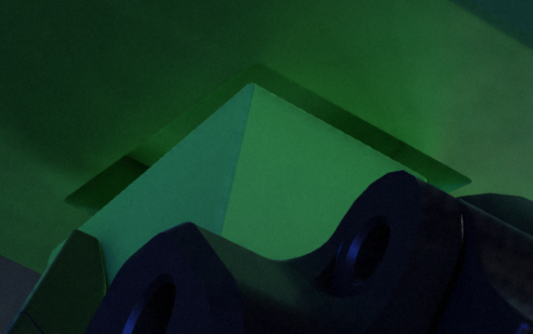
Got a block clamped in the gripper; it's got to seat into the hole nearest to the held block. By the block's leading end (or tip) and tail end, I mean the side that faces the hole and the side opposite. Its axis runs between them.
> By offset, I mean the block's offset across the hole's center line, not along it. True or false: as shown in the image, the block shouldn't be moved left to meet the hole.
True

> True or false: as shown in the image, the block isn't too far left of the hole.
False

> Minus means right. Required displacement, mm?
-2.0 mm

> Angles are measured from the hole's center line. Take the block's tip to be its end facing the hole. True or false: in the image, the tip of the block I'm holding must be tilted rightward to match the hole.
True

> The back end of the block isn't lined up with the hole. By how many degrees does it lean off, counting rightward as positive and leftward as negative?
+4°

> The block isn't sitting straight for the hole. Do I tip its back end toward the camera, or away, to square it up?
Away
